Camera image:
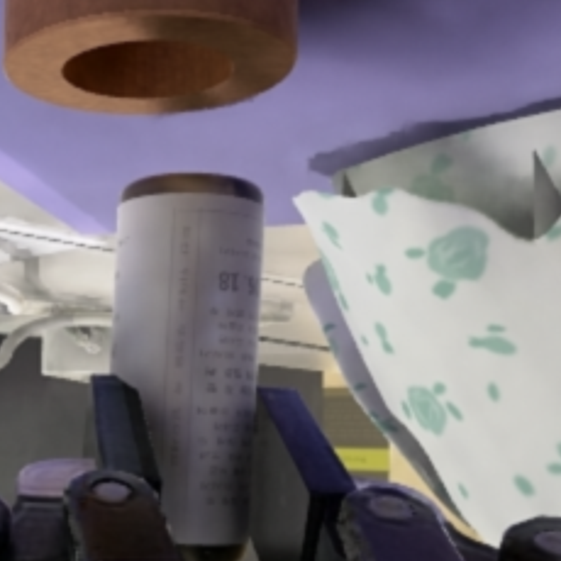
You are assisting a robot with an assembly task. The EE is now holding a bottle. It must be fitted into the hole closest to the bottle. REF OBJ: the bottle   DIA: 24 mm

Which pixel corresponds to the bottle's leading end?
(192, 187)

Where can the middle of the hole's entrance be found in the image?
(146, 71)

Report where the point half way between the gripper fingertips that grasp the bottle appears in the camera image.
(184, 432)

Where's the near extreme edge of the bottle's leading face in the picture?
(194, 169)

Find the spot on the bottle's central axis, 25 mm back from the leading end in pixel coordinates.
(184, 337)

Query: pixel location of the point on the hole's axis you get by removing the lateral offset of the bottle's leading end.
(145, 157)

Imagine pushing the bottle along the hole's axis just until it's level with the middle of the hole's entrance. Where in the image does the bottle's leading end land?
(193, 110)

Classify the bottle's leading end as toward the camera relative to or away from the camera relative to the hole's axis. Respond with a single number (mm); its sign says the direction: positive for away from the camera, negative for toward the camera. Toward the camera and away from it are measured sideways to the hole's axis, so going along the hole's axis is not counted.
+19

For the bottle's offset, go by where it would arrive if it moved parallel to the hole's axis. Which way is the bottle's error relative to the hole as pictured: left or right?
Right

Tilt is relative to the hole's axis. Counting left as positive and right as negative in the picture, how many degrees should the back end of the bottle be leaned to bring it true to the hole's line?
-2°

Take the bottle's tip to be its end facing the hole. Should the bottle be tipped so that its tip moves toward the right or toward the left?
Its tip should move toward the left.

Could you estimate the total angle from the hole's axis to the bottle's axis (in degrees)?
2 degrees
